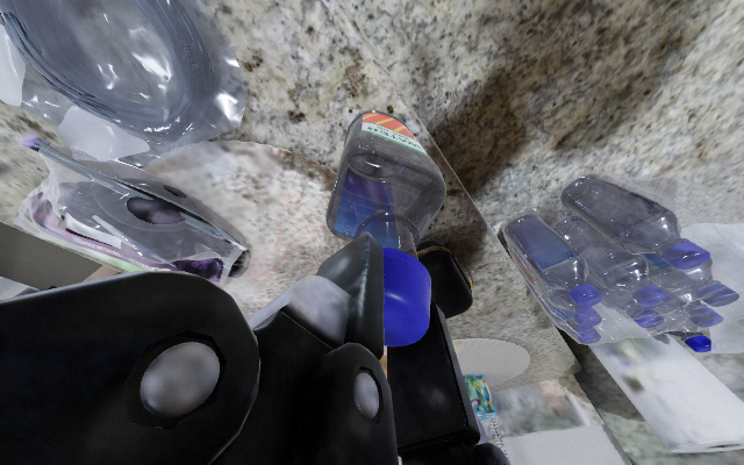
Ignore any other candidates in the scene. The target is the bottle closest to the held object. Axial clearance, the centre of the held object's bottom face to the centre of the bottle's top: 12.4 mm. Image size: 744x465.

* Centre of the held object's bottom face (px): [387, 278]
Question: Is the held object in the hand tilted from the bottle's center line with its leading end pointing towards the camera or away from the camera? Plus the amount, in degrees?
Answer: Away, 2.2 degrees
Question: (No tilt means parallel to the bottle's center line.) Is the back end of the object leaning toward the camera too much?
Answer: Yes
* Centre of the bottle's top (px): [388, 264]
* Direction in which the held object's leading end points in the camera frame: [0.23, -0.59, 0.77]
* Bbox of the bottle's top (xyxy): [358, 241, 418, 283]
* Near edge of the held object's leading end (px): [385, 246]
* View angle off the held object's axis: 49.9 degrees
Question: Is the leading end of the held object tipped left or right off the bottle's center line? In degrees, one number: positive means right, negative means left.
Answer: 13.8
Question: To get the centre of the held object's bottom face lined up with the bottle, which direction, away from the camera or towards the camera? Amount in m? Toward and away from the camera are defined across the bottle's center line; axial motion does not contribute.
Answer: Away, 0.0055 m
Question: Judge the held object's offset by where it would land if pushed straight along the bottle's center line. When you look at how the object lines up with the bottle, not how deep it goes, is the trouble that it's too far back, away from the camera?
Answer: No
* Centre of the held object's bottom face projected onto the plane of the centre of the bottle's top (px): [385, 255]
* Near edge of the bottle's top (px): [386, 241]
